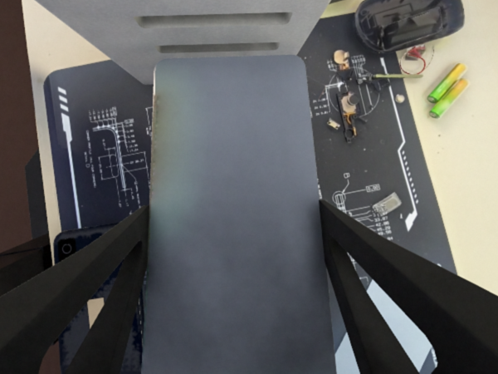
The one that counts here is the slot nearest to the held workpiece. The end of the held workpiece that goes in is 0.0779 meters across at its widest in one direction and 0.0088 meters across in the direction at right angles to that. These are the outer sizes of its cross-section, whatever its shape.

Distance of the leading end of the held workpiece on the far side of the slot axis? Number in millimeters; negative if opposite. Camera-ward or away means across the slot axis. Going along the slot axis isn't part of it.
3.9
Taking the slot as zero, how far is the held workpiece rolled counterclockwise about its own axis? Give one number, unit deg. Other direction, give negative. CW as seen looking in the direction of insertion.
0
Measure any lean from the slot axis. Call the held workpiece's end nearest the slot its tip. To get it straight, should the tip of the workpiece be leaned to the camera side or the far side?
Lean it 7° to the camera side.
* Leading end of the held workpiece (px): x=229, y=59
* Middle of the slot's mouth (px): x=213, y=20
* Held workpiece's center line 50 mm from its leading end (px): x=232, y=153
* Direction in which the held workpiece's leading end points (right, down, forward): [-0.03, -0.98, 0.20]
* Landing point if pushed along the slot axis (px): x=228, y=24
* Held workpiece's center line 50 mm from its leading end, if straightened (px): x=232, y=153
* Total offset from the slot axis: 8.9 mm
